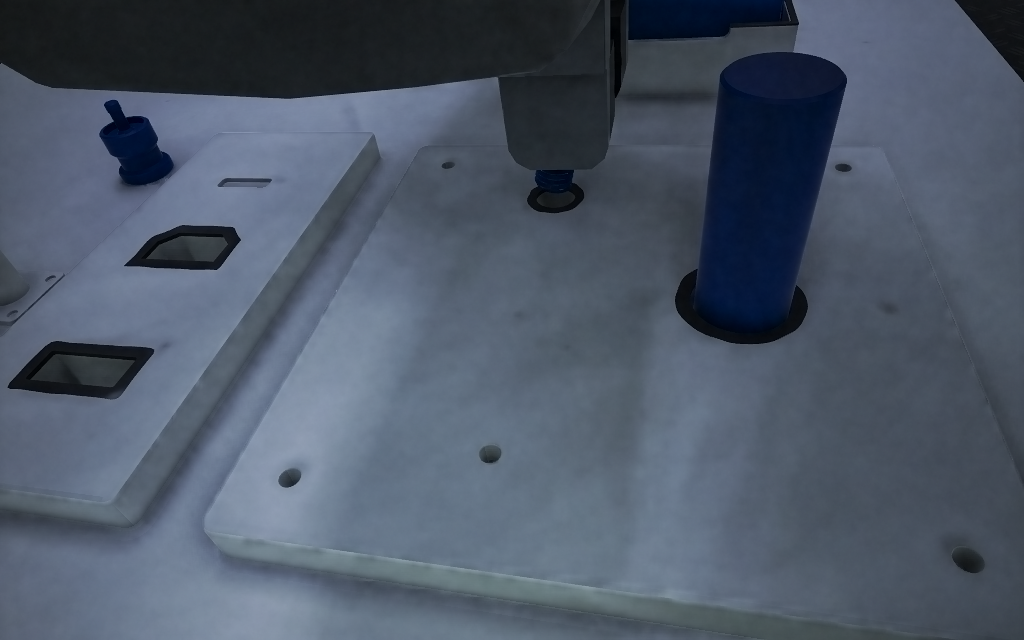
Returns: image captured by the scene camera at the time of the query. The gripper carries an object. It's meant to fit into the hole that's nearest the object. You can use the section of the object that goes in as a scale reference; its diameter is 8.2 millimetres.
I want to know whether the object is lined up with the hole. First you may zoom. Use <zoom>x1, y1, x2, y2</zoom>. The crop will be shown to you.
<zoom>510, 140, 610, 240</zoom>
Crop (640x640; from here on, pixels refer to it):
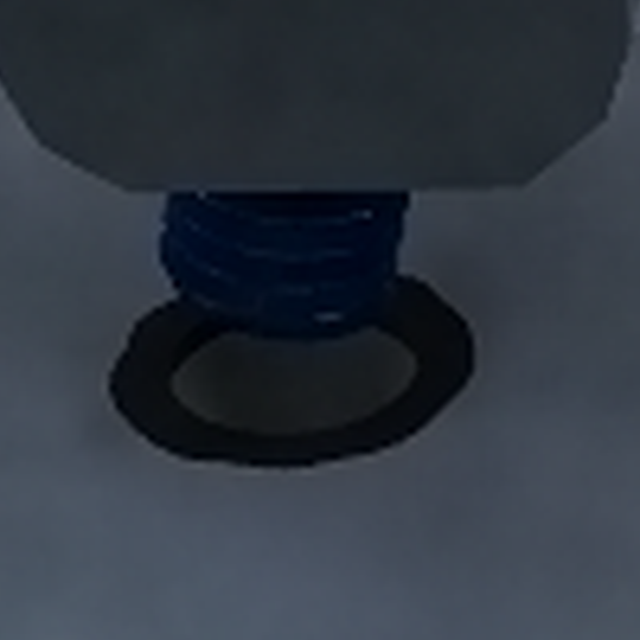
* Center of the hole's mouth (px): (293, 362)
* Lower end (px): (274, 276)
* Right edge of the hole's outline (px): (420, 351)
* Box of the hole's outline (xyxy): [167, 294, 420, 433]
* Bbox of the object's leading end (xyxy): [156, 211, 392, 344]
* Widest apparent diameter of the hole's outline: 253 px
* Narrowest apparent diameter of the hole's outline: 137 px
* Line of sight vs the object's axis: 58°
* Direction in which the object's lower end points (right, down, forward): [-0.09, 0.71, 0.70]
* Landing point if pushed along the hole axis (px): (280, 359)
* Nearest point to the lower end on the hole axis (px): (287, 279)
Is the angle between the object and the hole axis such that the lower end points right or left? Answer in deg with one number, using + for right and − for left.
-11
